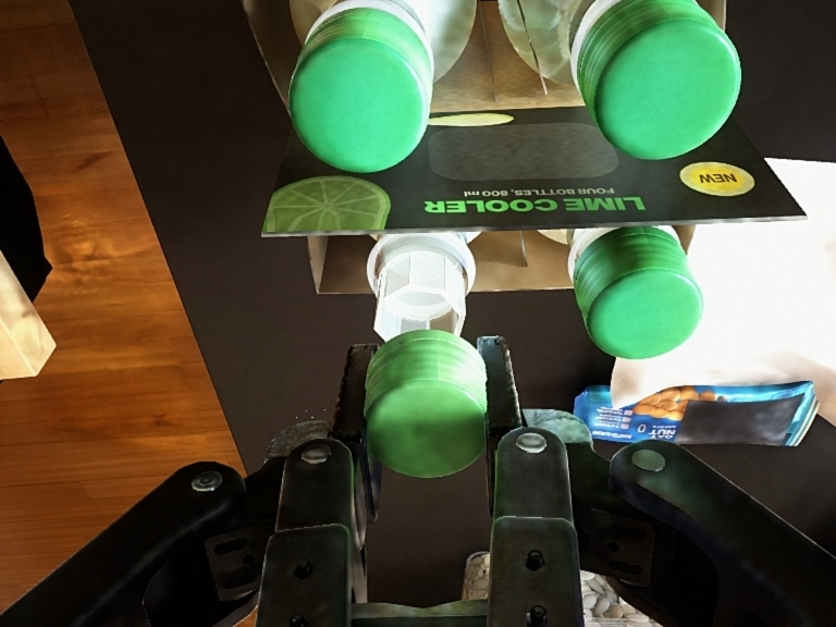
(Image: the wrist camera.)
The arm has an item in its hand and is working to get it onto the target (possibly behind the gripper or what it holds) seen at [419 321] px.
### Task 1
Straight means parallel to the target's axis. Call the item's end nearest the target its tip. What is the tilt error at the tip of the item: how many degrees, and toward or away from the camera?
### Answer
6° away from the camera
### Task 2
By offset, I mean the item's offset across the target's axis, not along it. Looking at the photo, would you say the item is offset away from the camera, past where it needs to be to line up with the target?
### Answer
Yes
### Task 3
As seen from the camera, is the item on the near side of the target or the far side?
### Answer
far
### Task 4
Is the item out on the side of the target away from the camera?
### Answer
Yes
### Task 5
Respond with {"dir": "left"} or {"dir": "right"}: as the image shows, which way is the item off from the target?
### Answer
{"dir": "right"}
